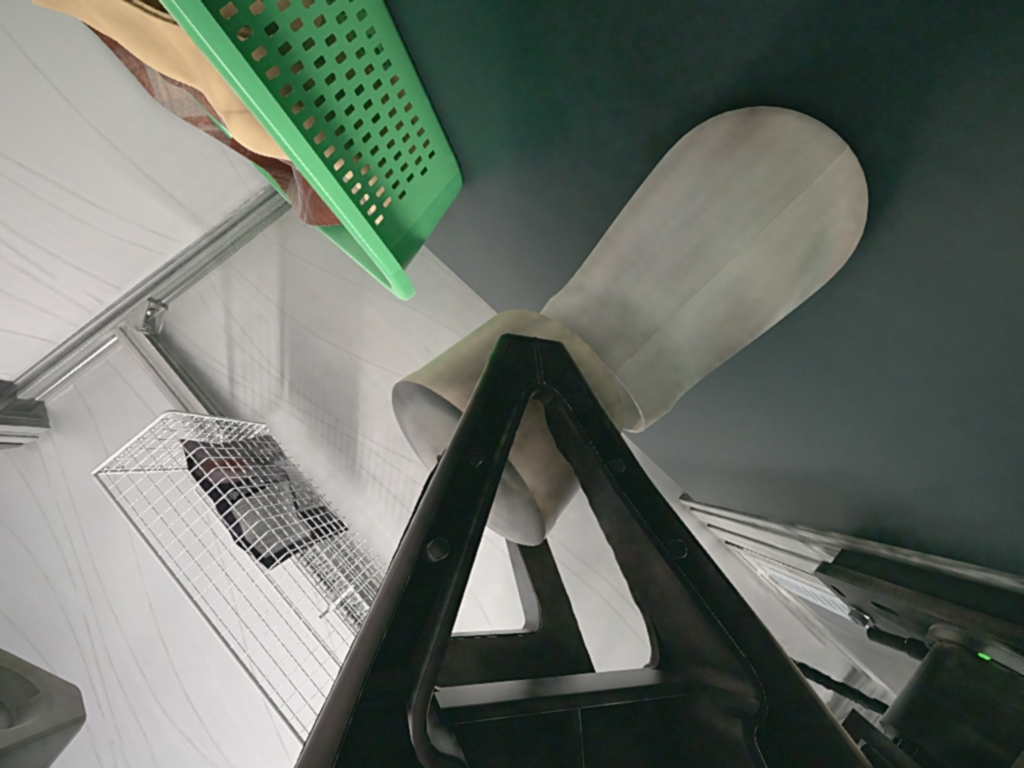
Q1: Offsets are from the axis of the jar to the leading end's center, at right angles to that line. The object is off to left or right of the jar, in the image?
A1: Left
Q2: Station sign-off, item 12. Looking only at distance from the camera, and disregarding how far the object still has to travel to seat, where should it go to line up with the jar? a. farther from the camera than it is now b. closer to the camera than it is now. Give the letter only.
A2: a
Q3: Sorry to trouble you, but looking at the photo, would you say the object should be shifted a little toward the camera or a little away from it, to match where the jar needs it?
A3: away
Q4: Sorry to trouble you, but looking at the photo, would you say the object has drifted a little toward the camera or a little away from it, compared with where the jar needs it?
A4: toward
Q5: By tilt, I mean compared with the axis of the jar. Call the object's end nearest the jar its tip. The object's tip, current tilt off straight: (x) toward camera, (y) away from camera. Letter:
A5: y
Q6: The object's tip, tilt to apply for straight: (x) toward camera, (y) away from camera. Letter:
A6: x
